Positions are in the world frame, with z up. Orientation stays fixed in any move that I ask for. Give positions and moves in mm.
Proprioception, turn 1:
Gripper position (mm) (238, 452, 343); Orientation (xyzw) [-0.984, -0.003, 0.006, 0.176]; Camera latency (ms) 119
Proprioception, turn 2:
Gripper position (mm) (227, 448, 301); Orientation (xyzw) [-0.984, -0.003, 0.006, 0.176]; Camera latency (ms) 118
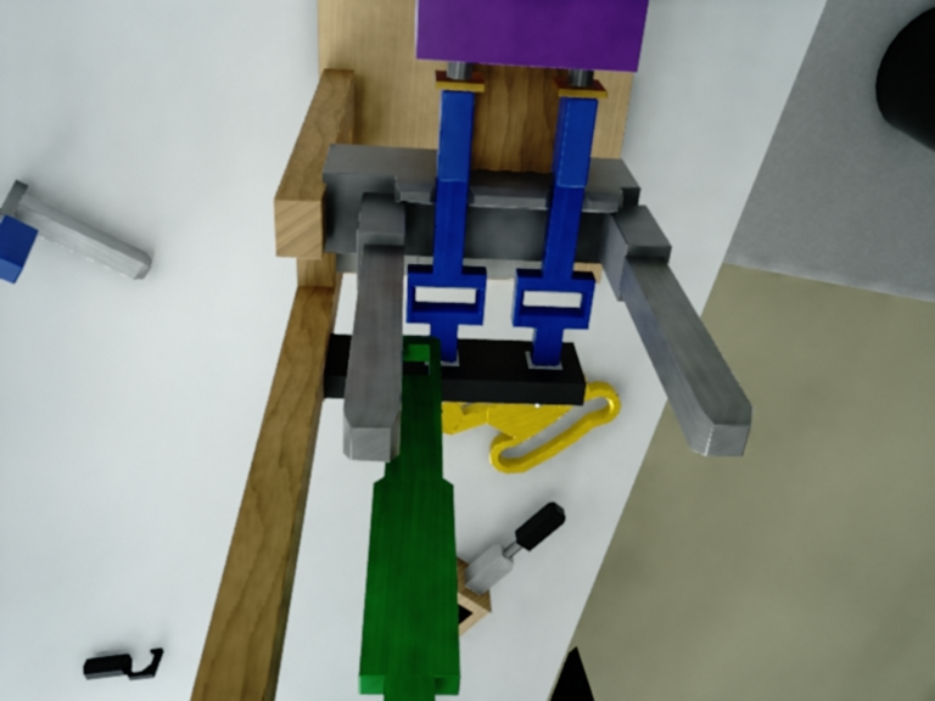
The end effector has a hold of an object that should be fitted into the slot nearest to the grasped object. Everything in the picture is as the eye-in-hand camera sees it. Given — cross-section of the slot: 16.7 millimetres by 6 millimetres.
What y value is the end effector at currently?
448 mm
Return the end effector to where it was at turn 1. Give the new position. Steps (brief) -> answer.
Now at (227, 448, 301)
Move by (11, 4, 42)
x: 227 + 11 = 238
y: 448 + 4 = 452
z: 301 + 42 = 343
Answer: (238, 452, 343)
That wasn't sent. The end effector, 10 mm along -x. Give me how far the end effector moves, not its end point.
(-10, 0, 0)
